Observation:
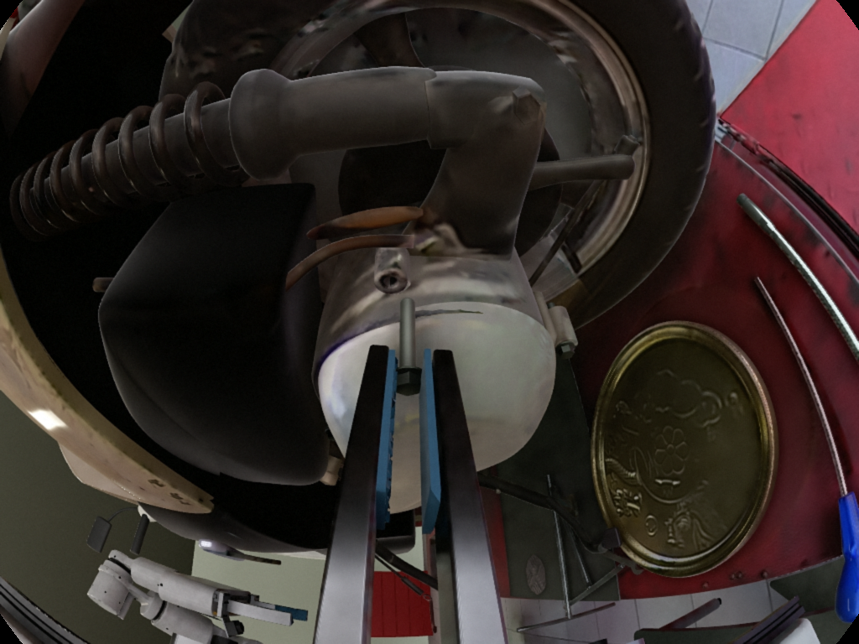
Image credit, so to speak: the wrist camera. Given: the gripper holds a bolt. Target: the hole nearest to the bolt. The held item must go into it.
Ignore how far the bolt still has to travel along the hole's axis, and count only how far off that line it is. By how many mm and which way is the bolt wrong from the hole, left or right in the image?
7.1 mm right
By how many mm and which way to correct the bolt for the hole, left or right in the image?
7.1 mm left
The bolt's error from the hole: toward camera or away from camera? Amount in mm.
Toward camera, 4.4 mm.
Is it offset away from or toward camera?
Toward
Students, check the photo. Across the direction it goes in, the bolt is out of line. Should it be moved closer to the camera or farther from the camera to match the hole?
Farther
